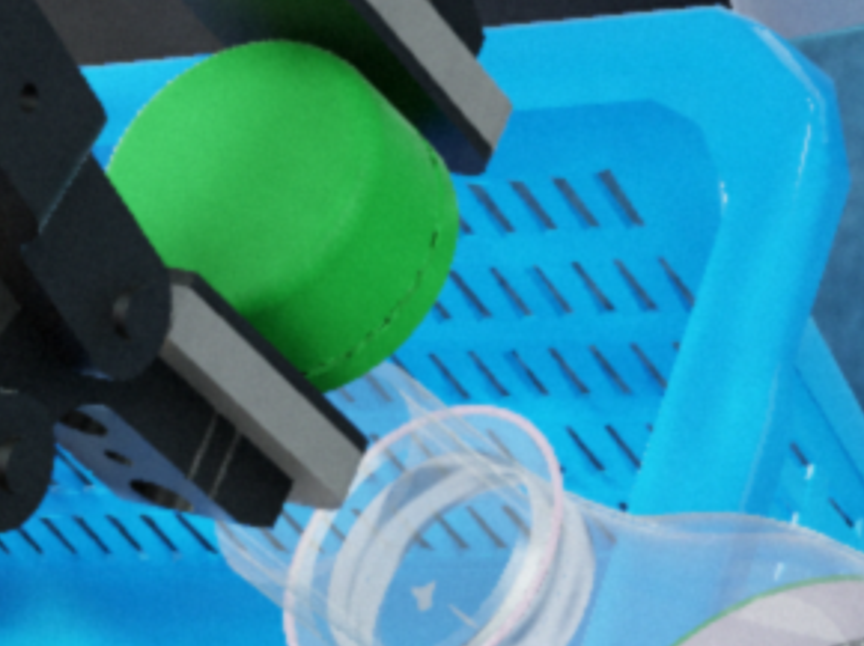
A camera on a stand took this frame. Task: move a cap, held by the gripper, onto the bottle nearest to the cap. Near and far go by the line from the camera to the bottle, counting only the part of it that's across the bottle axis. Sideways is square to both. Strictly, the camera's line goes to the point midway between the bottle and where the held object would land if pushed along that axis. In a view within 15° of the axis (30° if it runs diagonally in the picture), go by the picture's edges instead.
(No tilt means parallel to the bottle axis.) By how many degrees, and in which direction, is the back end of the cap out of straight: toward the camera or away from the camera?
10.6°, toward the camera

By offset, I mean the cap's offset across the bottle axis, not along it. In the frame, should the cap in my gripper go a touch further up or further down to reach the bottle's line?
down
